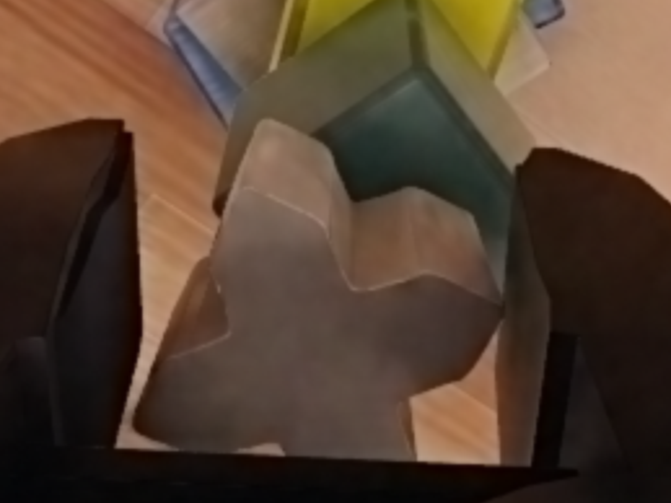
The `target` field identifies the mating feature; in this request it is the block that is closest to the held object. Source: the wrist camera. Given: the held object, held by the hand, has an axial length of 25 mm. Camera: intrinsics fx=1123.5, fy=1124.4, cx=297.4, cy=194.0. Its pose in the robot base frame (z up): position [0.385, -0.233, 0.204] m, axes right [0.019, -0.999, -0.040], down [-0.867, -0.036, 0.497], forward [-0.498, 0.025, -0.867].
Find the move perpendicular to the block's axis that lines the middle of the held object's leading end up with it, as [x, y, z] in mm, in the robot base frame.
[0.1, -7.6, 0.0]
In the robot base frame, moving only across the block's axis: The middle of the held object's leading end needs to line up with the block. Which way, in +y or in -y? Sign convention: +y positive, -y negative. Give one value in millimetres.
-8
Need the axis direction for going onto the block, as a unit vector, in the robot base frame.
[0.00, 0.00, -1.00]
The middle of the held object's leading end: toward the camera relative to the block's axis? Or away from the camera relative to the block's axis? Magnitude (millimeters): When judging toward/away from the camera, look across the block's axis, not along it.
0 mm
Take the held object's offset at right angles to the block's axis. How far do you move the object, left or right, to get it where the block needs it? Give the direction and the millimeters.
8 mm right
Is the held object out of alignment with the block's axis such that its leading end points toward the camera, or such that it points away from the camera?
away
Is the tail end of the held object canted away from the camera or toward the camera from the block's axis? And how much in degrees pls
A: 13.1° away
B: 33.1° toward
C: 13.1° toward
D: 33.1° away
C
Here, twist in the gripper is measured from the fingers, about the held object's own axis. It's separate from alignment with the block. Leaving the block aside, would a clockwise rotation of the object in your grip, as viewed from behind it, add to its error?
Yes
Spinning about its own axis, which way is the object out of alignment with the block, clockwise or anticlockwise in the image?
It's out anticlockwise.
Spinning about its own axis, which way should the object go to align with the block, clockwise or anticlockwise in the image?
It should go clockwise.
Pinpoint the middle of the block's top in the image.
(391, 237)
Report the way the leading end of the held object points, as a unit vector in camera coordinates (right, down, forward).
[0.04, -0.29, 0.96]
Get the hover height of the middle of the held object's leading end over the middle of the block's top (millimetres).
6
